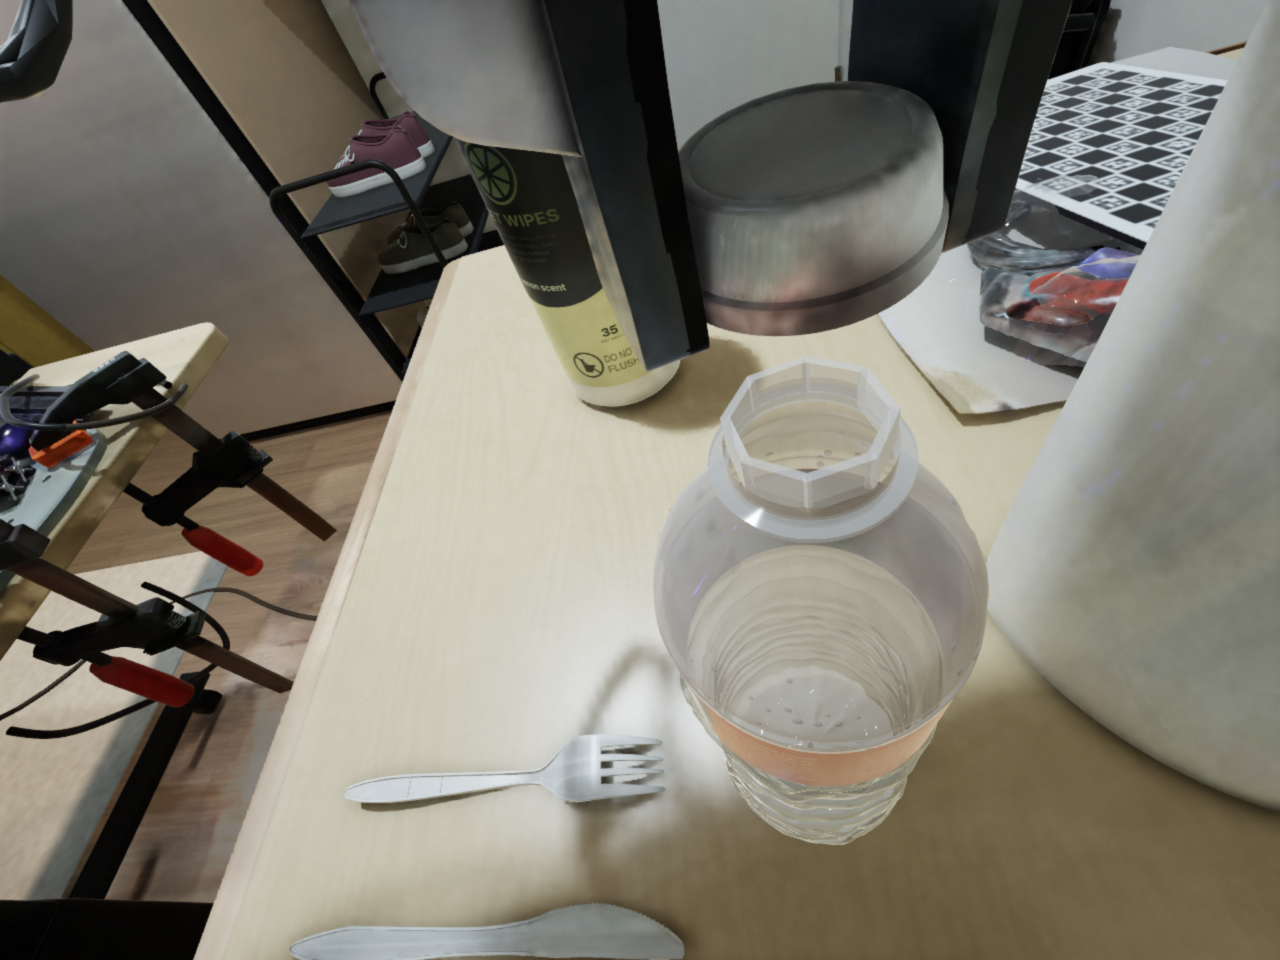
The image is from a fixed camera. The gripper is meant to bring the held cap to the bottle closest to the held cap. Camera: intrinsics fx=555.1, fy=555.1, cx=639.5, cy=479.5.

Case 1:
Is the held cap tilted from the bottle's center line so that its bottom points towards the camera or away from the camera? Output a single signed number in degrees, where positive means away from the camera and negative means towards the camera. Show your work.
Bottom at (796, 247)
10 mm back along its center line: (794, 154)
If it were straight, that would be at (793, 153)
The difference has a component of 1.4 px towards the camera
At about 4.52 px/mm, that's 1.4 / 4.52 = 0.3 mm
Its upper end leans asin(0.3 / 10) = 2° that way, so its bottom points away from the camera
So: 2
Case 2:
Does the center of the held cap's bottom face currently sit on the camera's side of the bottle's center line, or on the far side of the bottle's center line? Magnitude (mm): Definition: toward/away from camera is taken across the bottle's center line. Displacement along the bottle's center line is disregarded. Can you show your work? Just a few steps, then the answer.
Bottom at (796, 247), bottle at (806, 412)
Gap along the axis ≈ 24.4 mm
Pushed straight on, it lands at (801, 401)
Its miss has a component of 11.2 px away from the camera
Scale that way ≈ 4.95 px/mm
Offset = 11.2 / 4.95 = 2.3 mm
So: far side, 2.3 mm
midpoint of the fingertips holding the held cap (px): (782, 270)
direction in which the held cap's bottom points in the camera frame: [0.24, 0.58, 0.78]
